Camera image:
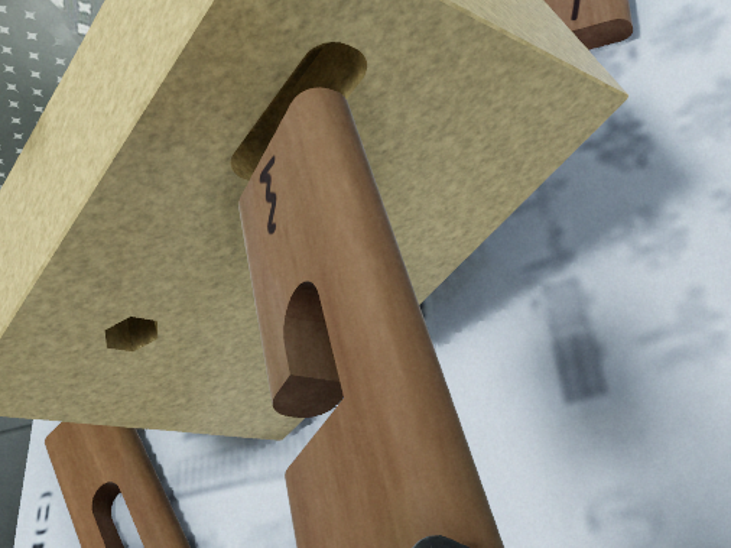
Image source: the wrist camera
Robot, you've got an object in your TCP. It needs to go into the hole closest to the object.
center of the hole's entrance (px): (297, 116)
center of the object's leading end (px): (291, 158)
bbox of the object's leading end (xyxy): [238, 88, 348, 220]
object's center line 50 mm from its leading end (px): (359, 428)
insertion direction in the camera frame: [-0.27, -0.70, 0.67]
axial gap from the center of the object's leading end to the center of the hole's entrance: 11 mm
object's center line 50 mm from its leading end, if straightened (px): (406, 429)
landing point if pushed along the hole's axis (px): (272, 114)

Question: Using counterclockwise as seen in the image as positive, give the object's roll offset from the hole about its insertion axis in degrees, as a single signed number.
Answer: 9

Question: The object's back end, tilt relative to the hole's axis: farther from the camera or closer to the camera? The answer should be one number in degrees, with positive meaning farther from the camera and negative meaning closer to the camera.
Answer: -5

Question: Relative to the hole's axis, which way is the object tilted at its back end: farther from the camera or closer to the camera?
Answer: closer

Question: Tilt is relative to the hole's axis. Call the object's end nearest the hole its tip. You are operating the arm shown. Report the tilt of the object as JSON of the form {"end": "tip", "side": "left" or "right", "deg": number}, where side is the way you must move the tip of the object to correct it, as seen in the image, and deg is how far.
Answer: {"end": "tip", "side": "left", "deg": 6}

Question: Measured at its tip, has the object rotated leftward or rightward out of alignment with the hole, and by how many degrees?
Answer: Rightward, 6°

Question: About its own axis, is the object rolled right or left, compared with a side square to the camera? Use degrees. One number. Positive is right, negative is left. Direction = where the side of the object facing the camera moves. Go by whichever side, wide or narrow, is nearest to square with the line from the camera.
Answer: 36

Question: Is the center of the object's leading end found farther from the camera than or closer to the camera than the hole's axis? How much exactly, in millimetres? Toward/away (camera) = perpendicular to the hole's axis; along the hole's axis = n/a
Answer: closer, 3 mm

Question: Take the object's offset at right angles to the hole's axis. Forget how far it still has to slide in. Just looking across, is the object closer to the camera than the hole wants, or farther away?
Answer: closer
